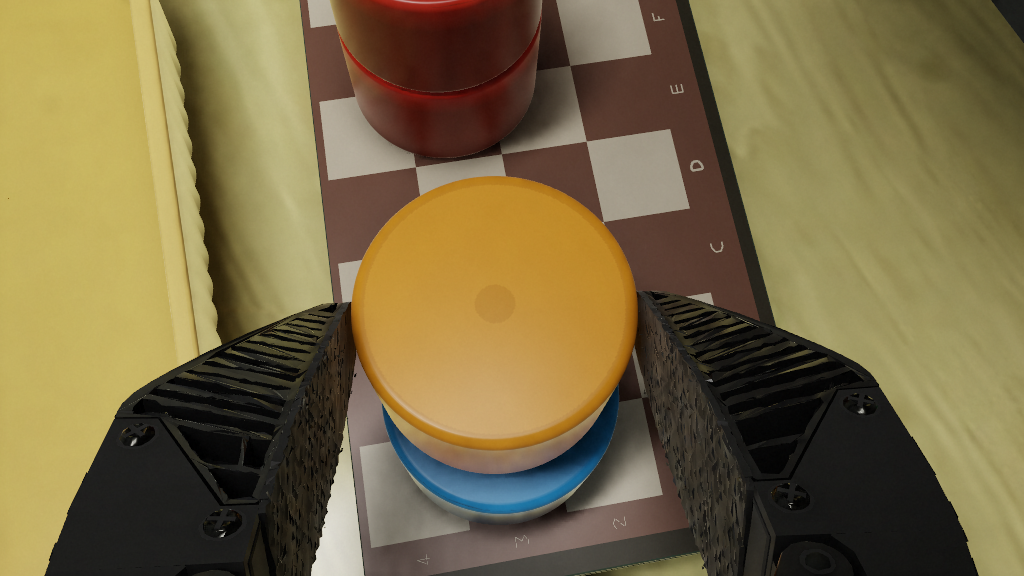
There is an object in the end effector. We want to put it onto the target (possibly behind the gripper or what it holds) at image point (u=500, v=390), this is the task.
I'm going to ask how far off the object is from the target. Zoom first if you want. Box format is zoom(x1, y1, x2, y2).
zoom(270, 126, 720, 576)
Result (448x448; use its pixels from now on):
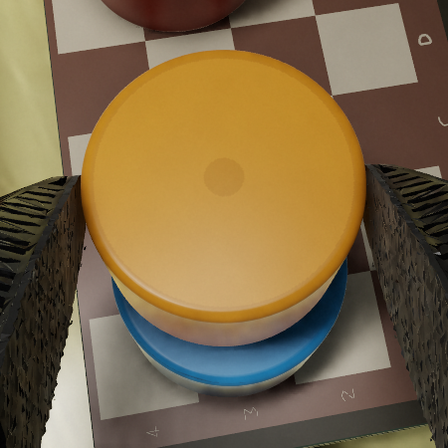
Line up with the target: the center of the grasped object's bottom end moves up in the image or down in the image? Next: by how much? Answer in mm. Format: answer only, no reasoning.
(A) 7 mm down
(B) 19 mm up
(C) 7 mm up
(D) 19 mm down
A
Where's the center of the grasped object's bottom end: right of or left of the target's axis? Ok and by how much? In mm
2 mm left
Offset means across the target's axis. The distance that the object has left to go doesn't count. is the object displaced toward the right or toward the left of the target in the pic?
toward the left
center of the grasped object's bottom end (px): (223, 226)
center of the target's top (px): (229, 263)
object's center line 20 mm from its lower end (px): (223, 201)
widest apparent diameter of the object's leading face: 239 px
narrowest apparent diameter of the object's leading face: 230 px
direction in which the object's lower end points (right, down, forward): [-0.02, 0.32, 0.95]
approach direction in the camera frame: [-0.02, 0.32, 0.95]
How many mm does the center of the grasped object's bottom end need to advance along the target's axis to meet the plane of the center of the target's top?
Unclear when looking along the axis: roughly 0 to 18 mm. A side view would help.
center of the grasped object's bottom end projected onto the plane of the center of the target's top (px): (223, 231)
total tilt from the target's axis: 0°
